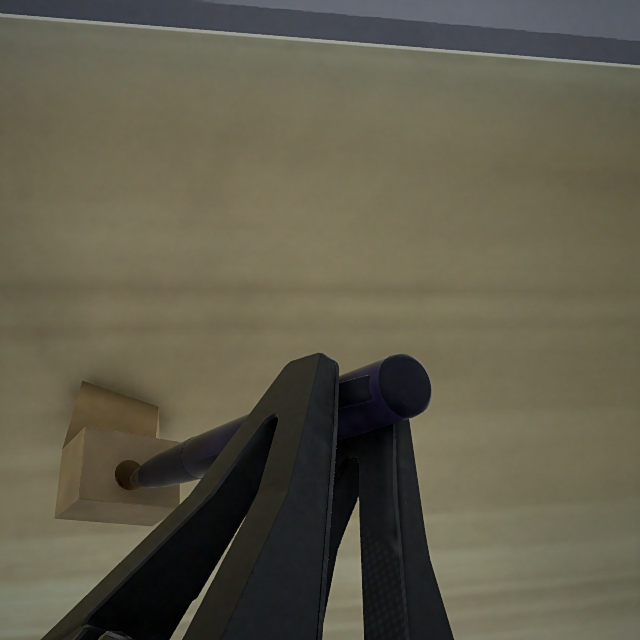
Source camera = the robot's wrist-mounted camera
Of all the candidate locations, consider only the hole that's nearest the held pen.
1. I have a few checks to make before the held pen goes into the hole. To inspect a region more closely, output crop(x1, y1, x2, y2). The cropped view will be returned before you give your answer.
crop(80, 430, 180, 530)
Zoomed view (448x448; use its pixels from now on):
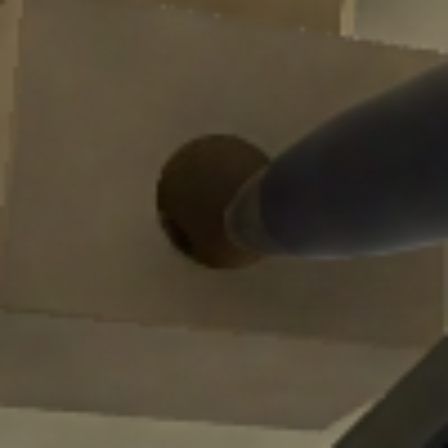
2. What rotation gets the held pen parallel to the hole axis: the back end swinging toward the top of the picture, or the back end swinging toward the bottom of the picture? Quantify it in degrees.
Up, 10.1°
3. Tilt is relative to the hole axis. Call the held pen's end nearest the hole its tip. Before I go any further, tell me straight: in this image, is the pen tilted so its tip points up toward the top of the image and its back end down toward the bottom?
Yes
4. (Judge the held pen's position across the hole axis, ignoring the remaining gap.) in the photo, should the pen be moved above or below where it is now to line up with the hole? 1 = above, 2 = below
1
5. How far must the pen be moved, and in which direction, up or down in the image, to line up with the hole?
1.3 mm up
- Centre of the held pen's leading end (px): [247, 222]
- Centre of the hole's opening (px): [223, 201]
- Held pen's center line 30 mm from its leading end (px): [422, 161]
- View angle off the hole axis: 29.2°
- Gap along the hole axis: 0.4 mm
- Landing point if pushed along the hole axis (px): [245, 224]
